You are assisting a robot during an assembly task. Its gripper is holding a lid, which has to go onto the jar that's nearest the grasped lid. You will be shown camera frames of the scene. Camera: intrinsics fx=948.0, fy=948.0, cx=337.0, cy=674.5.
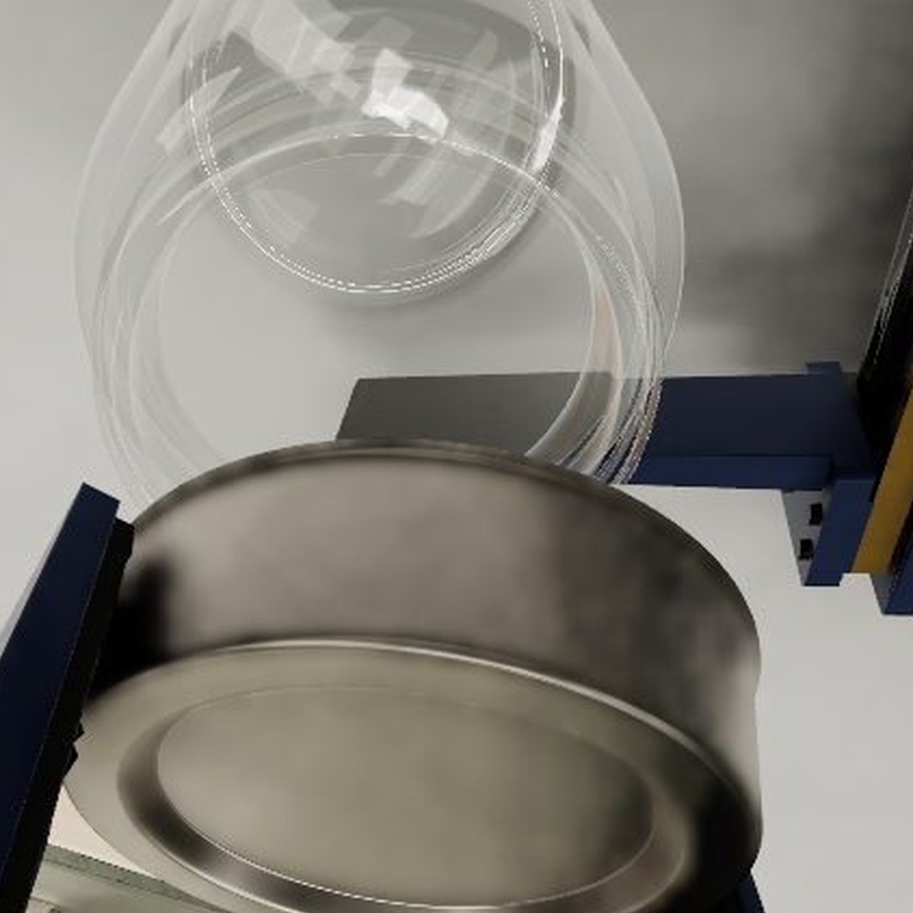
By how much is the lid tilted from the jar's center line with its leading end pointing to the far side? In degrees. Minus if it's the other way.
-9

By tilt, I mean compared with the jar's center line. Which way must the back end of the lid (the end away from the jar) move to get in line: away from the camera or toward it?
Toward it

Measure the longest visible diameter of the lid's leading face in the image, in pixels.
663

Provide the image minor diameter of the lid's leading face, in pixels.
382

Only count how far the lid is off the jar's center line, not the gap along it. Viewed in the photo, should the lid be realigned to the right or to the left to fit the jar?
Left

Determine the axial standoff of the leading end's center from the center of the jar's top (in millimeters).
16

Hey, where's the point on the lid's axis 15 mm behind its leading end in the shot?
(398, 795)

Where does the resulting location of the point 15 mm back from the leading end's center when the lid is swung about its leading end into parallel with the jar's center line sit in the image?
(416, 785)

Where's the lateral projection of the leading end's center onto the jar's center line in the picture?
(370, 514)

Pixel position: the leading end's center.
(413, 679)

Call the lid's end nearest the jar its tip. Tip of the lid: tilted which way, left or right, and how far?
7° to the right

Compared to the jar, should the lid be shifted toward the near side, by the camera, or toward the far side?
Toward the near side, 24 mm.

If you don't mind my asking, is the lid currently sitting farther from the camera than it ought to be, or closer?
farther

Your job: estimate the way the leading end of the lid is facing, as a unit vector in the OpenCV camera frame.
[0.15, -0.82, 0.55]

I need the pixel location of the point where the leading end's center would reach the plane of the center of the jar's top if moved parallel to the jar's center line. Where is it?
(410, 588)

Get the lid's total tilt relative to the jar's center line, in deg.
11
